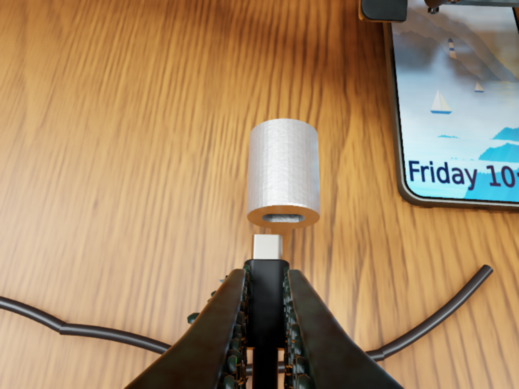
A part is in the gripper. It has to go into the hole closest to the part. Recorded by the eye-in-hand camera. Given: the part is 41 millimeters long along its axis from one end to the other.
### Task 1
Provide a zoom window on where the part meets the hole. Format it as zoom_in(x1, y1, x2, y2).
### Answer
zoom_in(160, 119, 430, 389)
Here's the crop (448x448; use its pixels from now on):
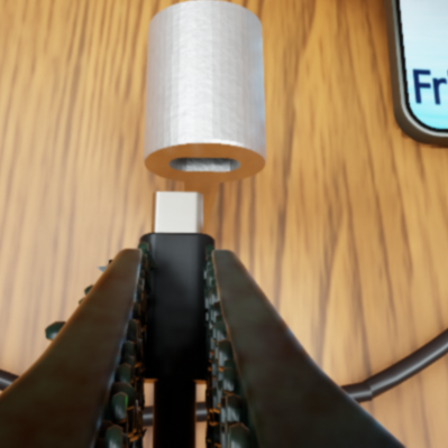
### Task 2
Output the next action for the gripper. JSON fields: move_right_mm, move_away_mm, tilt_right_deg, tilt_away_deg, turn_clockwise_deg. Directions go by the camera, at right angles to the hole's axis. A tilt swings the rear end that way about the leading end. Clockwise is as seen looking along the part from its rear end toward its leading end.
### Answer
{"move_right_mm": 4.5, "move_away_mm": 7.3, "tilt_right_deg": 0, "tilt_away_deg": 4, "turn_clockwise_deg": 0}
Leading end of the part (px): (177, 194)
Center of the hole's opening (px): (204, 164)
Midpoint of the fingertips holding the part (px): (176, 282)
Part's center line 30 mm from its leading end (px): (174, 389)
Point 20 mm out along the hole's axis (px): (204, 277)
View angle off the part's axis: 69 deg
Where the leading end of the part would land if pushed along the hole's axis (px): (178, 149)
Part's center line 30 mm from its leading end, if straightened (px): (174, 390)
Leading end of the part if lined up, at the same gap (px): (204, 206)
